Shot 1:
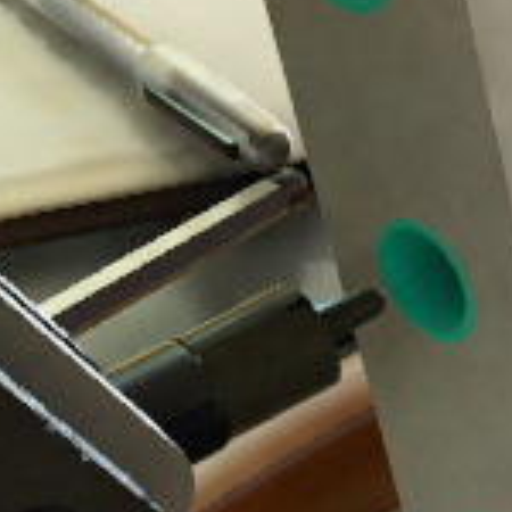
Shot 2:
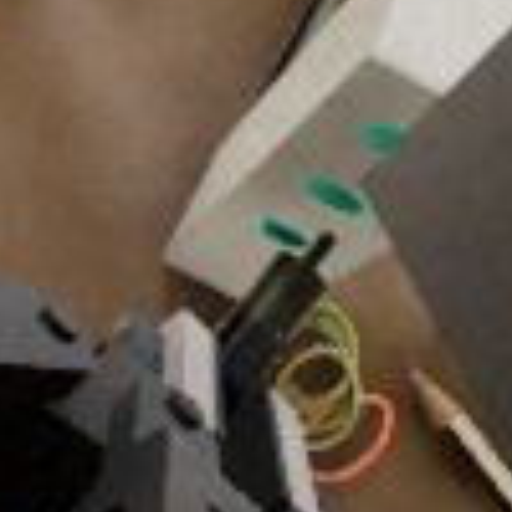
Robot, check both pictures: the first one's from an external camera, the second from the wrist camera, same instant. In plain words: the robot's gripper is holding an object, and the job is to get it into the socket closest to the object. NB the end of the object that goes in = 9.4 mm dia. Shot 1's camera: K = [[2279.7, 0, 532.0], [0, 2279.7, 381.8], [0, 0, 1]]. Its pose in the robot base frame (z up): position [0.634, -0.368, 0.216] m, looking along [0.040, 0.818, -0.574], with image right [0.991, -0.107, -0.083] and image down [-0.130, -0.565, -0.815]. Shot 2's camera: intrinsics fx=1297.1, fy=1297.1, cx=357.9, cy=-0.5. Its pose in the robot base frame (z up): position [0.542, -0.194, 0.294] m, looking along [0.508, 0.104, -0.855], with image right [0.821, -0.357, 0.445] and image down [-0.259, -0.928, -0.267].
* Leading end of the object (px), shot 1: x=383, y=295
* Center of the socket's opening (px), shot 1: x=423, y=281
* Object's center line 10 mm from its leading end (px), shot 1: x=282, y=347
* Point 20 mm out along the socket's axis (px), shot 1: x=250, y=389
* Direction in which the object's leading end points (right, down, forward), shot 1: [0.81, -0.45, 0.37]
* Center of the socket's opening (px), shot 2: x=333, y=196
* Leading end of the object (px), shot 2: x=332, y=233
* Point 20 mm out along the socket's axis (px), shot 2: x=279, y=313
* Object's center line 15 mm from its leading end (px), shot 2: x=271, y=311
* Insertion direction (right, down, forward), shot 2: [0.39, -0.80, 0.45]
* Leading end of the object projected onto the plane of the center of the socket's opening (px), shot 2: x=348, y=199
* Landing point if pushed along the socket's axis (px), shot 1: x=433, y=264
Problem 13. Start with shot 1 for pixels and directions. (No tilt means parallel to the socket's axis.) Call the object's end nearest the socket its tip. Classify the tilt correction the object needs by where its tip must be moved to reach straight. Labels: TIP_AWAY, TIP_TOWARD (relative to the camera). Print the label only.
TIP_AWAY
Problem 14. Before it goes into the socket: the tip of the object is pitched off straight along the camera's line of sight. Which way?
Toward the lens
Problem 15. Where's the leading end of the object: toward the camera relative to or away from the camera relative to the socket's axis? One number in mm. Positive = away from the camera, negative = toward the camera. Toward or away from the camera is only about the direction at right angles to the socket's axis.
-3
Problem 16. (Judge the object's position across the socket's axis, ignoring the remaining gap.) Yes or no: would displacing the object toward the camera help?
No
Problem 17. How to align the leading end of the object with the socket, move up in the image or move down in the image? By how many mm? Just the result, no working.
Down, 1 mm
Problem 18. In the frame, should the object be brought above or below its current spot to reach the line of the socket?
Below
